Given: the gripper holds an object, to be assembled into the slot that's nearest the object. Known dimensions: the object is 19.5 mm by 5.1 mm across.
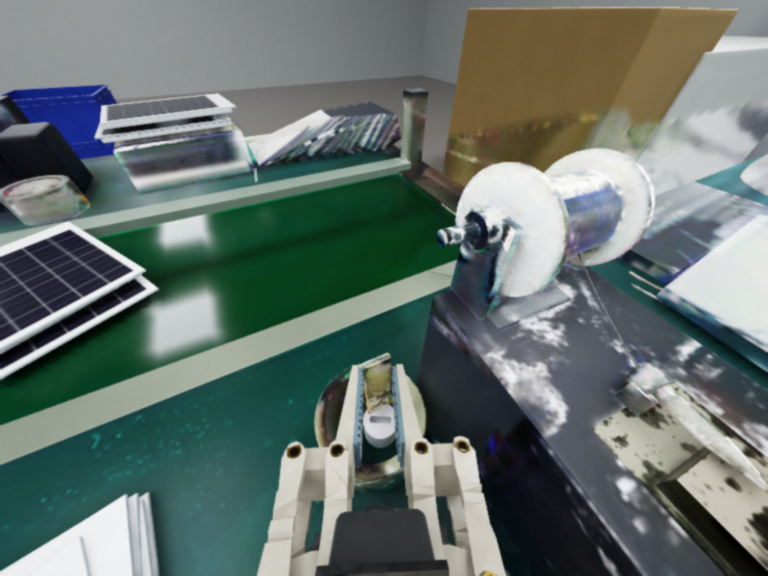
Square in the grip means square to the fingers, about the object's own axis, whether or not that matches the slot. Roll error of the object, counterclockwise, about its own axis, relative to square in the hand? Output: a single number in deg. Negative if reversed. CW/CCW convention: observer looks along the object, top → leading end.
+23.0
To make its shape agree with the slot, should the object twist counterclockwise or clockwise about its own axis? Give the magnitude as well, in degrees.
clockwise, 27.4°
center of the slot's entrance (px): (380, 419)
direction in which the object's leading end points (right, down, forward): [0.00, 0.70, 0.72]
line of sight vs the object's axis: 20.2°
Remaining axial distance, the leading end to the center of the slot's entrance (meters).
Can't tell exactly from this far: probably 0.014 to 0.043 m. A closer look would help.
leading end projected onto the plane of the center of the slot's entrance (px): (378, 420)
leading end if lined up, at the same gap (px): (380, 407)
